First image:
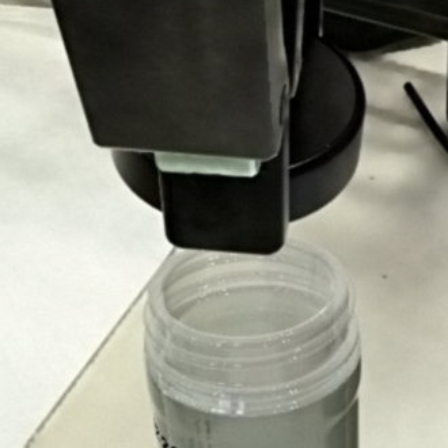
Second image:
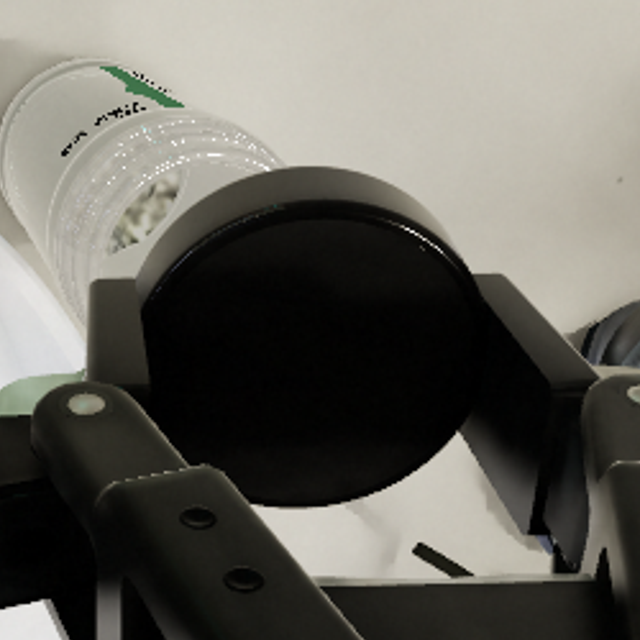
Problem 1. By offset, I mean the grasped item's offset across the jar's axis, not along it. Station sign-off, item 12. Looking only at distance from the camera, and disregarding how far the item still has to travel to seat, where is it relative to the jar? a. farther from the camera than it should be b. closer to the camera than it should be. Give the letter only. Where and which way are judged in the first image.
a

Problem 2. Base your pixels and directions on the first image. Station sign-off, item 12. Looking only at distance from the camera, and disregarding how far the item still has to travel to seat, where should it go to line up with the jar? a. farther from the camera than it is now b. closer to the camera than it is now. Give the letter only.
b

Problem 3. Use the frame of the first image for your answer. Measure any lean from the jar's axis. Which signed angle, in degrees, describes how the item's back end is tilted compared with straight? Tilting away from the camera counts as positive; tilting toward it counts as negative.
-15°

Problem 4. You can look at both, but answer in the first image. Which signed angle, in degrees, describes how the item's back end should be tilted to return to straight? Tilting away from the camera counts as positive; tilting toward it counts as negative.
+15°

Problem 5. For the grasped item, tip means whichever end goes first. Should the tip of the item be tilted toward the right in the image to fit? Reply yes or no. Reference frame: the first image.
yes

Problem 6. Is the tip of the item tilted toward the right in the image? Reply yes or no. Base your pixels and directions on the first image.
no

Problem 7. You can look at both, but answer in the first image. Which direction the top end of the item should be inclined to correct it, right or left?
It should be inclined to the left.
